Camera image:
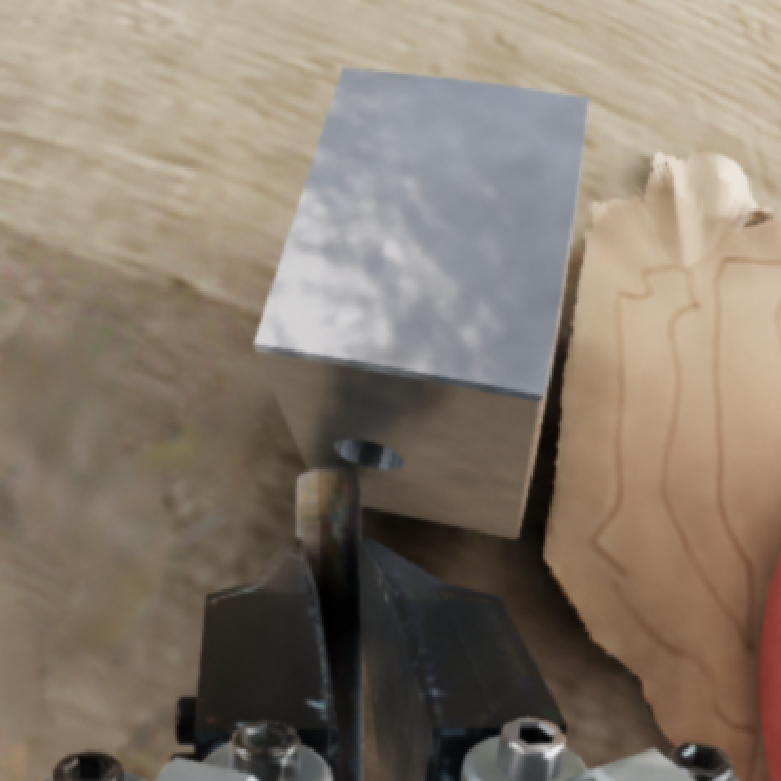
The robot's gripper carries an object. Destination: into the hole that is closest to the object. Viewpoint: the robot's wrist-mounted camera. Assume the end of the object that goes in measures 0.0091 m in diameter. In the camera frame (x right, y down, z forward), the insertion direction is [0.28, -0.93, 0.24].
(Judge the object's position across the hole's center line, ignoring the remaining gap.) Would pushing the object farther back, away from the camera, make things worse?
Yes
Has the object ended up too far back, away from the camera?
Yes
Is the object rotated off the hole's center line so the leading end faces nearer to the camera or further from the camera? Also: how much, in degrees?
0°
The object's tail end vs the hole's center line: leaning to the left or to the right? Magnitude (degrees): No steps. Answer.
15° right
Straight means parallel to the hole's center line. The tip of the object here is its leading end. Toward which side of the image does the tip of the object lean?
Left
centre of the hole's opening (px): (369, 455)
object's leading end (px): (328, 471)
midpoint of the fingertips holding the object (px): (326, 552)
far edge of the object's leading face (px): (326, 480)
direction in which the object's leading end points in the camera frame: [0.02, -0.97, 0.26]
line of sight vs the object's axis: 72°
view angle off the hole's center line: 70°
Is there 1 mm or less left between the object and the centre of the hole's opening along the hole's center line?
yes
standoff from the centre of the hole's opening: 0.8 mm
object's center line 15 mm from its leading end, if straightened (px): (300, 570)
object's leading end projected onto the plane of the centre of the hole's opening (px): (329, 466)
